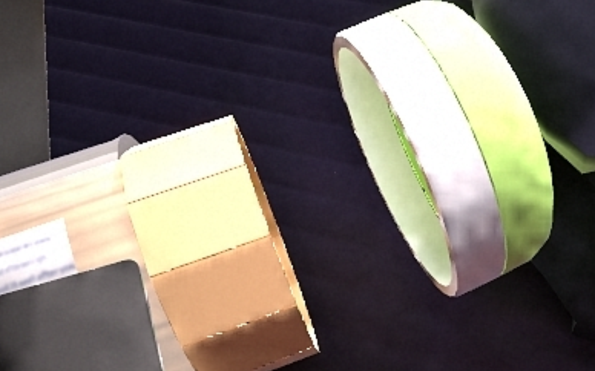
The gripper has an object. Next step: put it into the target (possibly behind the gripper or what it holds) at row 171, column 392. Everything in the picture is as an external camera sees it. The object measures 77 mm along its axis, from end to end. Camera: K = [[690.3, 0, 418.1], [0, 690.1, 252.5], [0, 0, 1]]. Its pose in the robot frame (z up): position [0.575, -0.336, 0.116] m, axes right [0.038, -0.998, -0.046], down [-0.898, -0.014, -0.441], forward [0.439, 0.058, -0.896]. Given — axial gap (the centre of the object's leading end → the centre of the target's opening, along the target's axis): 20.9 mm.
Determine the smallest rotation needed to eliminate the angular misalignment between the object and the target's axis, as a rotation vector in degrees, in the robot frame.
[-1, -1, 5]
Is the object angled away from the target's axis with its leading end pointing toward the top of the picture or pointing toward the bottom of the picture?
Down
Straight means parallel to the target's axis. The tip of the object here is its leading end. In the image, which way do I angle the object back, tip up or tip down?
Tip up
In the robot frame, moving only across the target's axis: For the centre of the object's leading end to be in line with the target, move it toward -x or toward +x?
+x
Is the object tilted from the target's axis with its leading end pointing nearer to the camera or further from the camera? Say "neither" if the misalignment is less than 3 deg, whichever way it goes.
neither
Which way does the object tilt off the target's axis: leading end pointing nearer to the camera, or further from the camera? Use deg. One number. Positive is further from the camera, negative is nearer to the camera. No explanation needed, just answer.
-1
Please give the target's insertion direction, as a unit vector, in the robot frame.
[0.48, -0.88, 0.00]
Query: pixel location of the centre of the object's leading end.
(276, 235)
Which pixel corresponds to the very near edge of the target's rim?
(416, 159)
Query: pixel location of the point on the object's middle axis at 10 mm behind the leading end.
(214, 257)
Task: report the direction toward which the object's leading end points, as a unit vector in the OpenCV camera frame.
[0.93, -0.34, 0.14]
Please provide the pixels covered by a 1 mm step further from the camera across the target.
1.1
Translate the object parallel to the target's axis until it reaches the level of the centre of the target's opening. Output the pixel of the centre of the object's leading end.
(395, 181)
